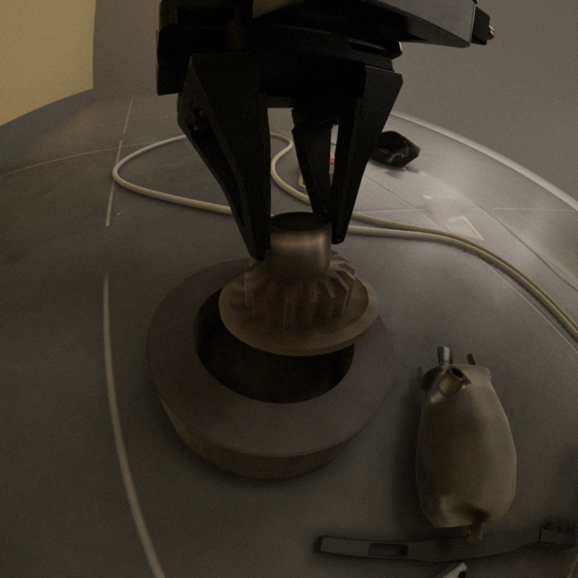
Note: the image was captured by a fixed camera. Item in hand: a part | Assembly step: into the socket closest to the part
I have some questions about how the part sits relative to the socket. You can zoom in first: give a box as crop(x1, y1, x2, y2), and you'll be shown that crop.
crop(80, 140, 420, 480)
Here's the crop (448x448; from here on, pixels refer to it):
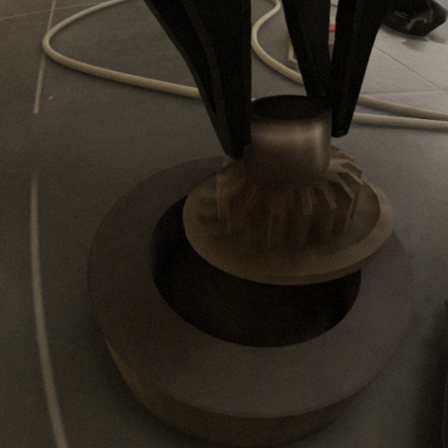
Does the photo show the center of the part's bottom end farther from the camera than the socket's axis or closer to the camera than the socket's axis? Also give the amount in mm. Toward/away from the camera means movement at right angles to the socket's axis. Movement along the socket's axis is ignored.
farther, 12 mm
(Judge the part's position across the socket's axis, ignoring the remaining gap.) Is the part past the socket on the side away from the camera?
Yes
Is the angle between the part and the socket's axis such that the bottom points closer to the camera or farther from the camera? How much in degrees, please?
closer, 7°
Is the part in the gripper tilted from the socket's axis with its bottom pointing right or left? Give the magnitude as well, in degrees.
right, 10°
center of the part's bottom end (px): (286, 216)
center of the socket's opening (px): (255, 251)
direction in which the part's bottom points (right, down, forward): [0.03, 0.84, 0.54]
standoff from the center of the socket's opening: 10 mm
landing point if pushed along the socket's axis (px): (283, 233)
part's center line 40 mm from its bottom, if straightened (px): (305, 128)
